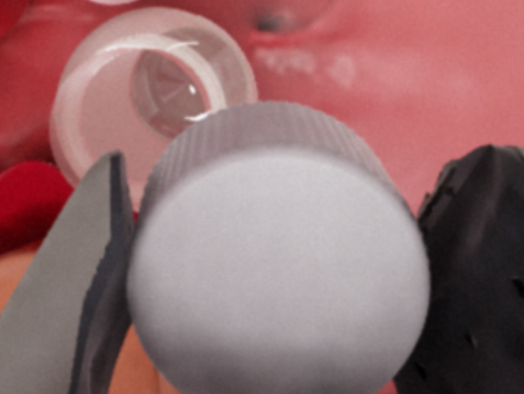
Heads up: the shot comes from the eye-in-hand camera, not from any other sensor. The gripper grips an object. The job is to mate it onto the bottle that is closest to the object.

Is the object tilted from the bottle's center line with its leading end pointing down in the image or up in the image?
up
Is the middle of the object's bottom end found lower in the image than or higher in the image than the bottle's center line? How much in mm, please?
11 mm lower
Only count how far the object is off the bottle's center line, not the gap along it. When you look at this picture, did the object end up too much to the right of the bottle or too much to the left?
right
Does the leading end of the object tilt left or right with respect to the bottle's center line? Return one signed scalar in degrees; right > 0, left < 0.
-1
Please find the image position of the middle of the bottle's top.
[140, 118]
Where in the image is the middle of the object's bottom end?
[267, 223]
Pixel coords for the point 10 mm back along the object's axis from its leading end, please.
[272, 260]
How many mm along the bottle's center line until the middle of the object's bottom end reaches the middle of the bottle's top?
Unclear from nearly end-on: probably 38 to 53 mm. A look from the side would help.
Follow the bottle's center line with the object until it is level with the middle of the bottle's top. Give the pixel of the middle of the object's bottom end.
[256, 165]
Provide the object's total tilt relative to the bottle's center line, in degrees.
13
